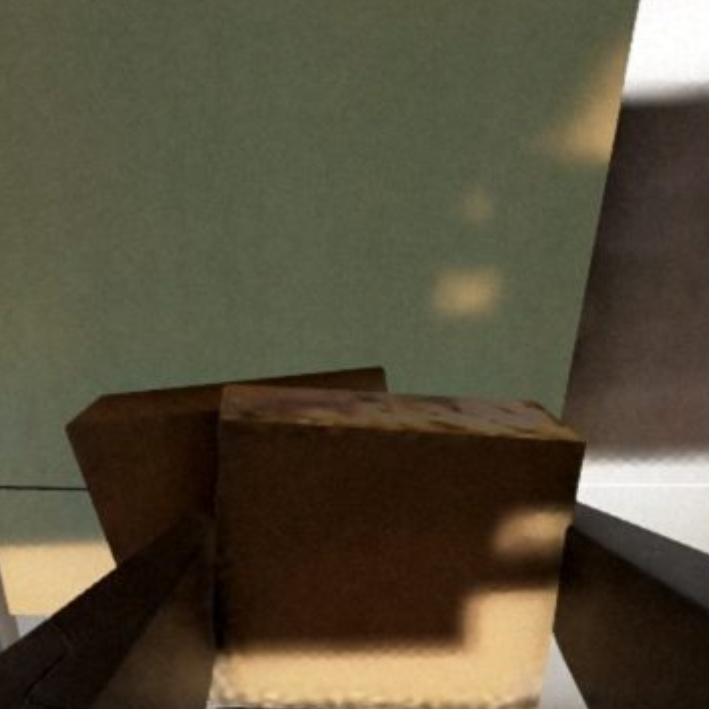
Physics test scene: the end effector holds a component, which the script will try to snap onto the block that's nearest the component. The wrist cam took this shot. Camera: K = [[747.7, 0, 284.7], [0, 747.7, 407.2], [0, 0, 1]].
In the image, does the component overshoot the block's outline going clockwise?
Yes.

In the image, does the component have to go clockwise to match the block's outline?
No.

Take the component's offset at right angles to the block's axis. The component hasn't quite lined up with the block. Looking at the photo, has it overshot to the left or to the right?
It has overshot to the right.

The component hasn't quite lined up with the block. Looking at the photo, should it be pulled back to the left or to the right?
It should be pulled back to the left.

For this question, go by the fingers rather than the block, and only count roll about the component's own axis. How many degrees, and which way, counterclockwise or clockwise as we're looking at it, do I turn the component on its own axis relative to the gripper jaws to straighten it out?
7 degrees counterclockwise

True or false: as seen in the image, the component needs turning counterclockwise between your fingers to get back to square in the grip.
True

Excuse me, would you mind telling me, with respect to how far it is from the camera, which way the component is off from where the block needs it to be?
Too near the camera

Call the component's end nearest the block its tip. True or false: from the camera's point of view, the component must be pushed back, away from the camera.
True

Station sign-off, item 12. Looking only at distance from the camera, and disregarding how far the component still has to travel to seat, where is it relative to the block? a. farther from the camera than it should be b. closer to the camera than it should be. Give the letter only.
b
